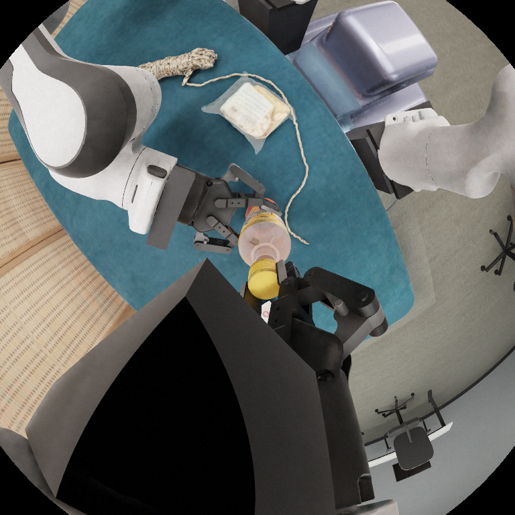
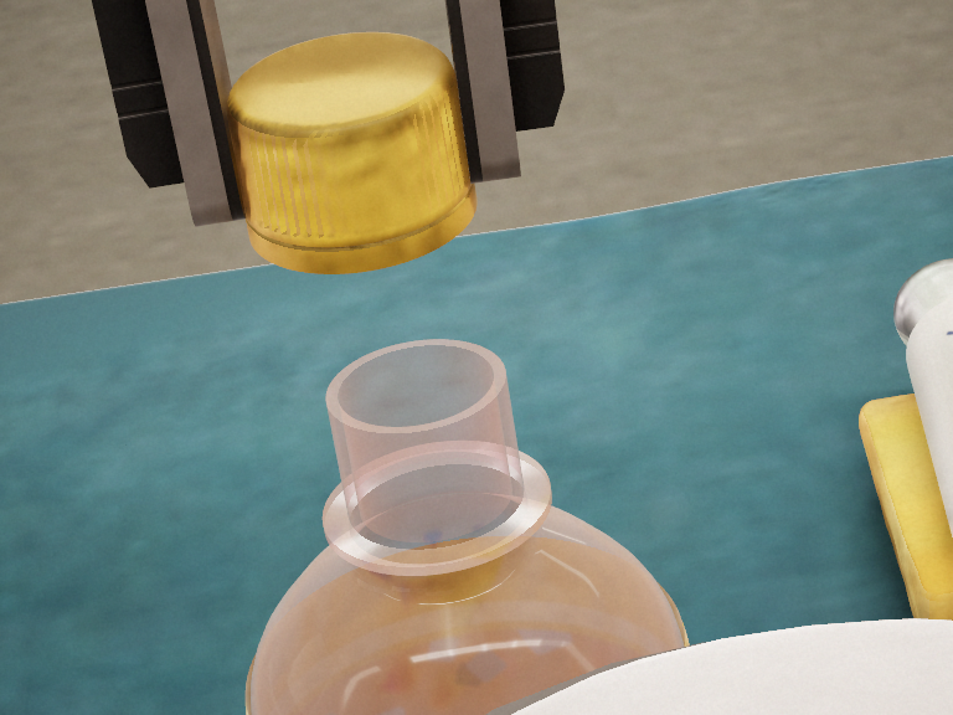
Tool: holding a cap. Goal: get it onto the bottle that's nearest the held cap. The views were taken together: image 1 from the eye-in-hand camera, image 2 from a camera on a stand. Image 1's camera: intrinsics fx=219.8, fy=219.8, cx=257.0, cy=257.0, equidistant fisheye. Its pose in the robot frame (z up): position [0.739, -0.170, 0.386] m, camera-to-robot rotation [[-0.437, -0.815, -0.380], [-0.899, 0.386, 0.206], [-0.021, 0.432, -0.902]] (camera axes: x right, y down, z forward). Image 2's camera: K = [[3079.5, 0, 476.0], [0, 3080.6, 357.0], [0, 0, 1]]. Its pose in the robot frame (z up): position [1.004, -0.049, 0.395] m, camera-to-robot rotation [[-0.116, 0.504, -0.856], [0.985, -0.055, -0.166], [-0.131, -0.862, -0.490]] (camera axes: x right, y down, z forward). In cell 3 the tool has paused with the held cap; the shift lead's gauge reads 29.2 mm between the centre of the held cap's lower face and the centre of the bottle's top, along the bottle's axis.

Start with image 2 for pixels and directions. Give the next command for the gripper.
Move the cap 3.3 mm right and 4.6 mm to the far side. Then guide it straight on.

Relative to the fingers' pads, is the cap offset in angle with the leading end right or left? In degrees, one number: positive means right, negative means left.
0
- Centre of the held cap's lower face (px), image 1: (265, 273)
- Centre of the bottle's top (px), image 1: (265, 264)
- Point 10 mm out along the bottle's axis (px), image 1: (265, 269)
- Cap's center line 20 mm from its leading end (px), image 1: (265, 285)
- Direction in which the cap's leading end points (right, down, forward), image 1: [0.03, -0.41, 0.91]
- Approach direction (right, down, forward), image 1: [0.02, -0.43, 0.90]
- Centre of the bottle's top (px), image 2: (415, 384)
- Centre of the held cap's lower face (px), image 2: (362, 216)
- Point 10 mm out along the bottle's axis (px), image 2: (405, 321)
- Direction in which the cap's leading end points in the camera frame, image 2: [0.14, 0.85, 0.51]
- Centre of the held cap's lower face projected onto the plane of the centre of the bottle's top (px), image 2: (394, 405)
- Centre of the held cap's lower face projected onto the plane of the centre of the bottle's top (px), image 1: (265, 259)
